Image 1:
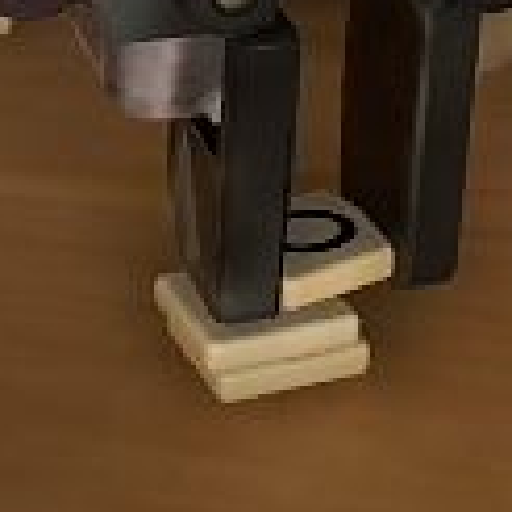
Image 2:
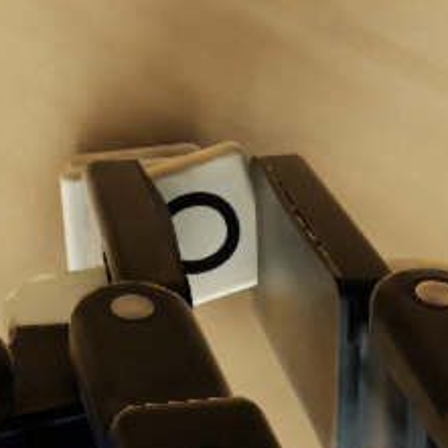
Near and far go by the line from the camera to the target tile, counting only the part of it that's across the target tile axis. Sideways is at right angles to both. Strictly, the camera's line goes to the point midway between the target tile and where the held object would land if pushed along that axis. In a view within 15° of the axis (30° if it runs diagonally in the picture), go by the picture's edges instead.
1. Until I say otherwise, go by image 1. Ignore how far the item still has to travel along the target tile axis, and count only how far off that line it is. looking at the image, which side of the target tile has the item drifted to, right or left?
right
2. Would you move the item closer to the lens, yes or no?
Yes
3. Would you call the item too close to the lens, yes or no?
No
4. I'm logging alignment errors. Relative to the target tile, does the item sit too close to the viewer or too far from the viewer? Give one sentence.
It sits too far from the viewer.
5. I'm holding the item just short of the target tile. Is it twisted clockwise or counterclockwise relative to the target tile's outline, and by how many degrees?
Counterclockwise, 13 degrees.
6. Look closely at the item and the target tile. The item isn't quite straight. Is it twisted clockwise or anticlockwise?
anticlockwise
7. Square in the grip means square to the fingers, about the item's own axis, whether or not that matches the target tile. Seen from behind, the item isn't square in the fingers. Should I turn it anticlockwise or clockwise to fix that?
clockwise
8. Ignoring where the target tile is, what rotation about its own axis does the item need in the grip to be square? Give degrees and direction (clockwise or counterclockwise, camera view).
16° clockwise
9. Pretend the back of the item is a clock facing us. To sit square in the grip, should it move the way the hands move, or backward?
It should move the way the hands move, 16°.
